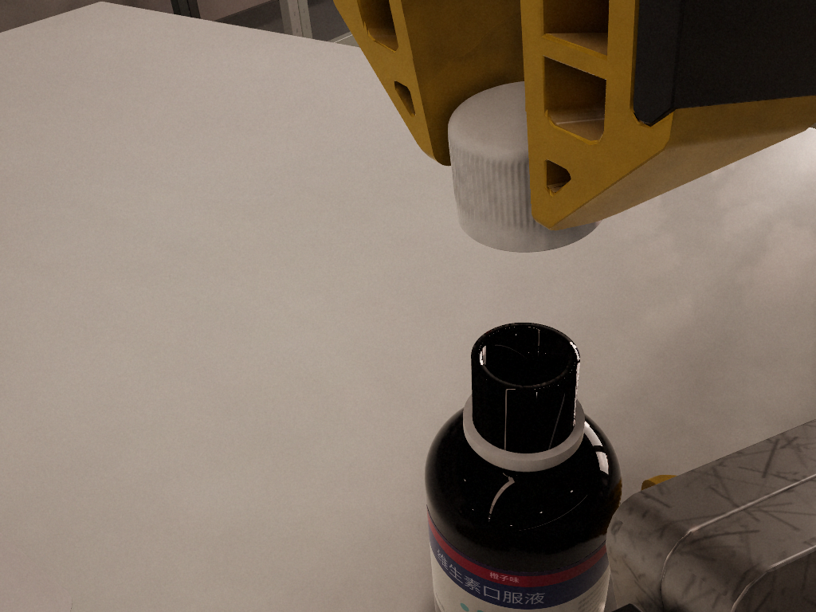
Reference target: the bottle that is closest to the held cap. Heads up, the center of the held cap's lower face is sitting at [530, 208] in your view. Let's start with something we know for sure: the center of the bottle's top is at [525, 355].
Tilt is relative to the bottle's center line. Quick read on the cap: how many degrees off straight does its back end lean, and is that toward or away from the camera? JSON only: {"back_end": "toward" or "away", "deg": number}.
{"back_end": "toward", "deg": 4.2}
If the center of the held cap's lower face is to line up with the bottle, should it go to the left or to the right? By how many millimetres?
0.2 mm left
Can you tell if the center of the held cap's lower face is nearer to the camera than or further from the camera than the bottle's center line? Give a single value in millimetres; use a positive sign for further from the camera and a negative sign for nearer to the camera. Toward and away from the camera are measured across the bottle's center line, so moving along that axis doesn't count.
-0.4
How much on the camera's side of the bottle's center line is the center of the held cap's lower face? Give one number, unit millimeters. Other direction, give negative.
+0.4
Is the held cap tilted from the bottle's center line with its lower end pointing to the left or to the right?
Right
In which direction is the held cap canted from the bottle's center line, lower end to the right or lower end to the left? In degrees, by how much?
3.7 degrees right
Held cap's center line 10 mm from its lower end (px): [528, 161]
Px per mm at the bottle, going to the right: 4.7
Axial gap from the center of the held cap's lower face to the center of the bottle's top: 36.3 mm
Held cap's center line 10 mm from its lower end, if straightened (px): [531, 159]
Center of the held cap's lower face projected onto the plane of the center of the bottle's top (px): [525, 356]
